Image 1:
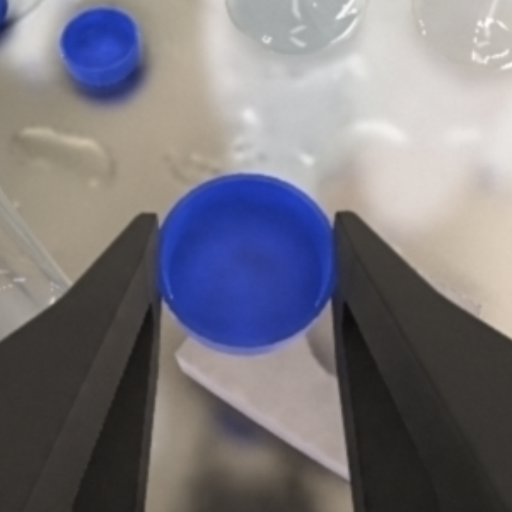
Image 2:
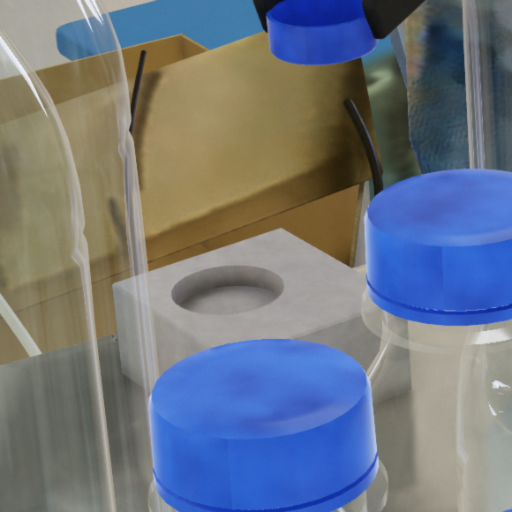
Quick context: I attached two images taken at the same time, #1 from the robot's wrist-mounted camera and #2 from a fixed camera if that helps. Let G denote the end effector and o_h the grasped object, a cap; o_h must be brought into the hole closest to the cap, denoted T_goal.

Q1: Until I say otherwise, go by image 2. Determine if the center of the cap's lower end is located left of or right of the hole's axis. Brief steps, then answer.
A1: Leading end at [324, 49], hole at [227, 289]
Gap along the axis ≈ 72.0 mm
Pushed straight in, it lands at [341, 290]
Its miss has a component of 113.5 px right
Scale that way ≈ 3.56 px/mm
Offset = 113.5 / 3.56 = 31.9 mm
Final answer: right
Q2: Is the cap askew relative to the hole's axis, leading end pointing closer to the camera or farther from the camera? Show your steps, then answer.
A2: If it were straight, the cap would be seen about 70° from end-on
It's seen about 71° from end-on
Its top leans 71 - 70 = 1° farther from the camera, so its leading end points closer to the camera
Final answer: closer
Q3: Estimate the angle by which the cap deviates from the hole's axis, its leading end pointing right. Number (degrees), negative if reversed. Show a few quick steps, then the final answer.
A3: Leading end at [324, 49]
10 mm back along its center line: [321, 13]
If it were straight, that would be at [321, 13]
The difference has a component of 0.2 px left
At about 3.75 px/mm, that's 0.2 / 3.75 = 0.1 mm
Its top leans asin(0.1 / 10) = 1° that way, so its leading end points right
Final answer: 1
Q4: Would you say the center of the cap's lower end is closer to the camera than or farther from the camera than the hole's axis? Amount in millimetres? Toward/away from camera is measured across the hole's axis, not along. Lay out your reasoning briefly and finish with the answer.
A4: Image 2: leading end at [324, 49], hole at [227, 289]
Image 1: leading end at [245, 275], hole at [364, 327]
Let g be the gap along the axis, d the offset away from image 2's camera, and s the offset to the right in image 2
s ≈ 31.9 mm
In image 2 it looks 61.9 mm out along the axis: 0.9 g + 0.43 d - 0.01 s = 61.9
In image 1 it looks -22.1 mm across the axis (right is positive): 0.86 d - 0.5 s = -22.1
Solving: g = 72.5 mm, d = -7.2 mm
Final answer: 7.2 mm closer
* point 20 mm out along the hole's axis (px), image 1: [376, 309]
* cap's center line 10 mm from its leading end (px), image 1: [246, 258]
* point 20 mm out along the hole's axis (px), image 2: [221, 224]
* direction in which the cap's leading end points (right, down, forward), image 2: [0.08, 0.91, 0.41]
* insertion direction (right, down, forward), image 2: [0.07, 0.89, 0.44]
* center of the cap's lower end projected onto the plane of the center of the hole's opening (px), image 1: [246, 353]
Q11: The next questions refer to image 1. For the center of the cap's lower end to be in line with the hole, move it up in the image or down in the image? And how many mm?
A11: 6.2 mm up
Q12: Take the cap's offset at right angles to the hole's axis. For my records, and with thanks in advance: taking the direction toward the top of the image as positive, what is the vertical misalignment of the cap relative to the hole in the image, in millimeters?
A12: -6.2 mm
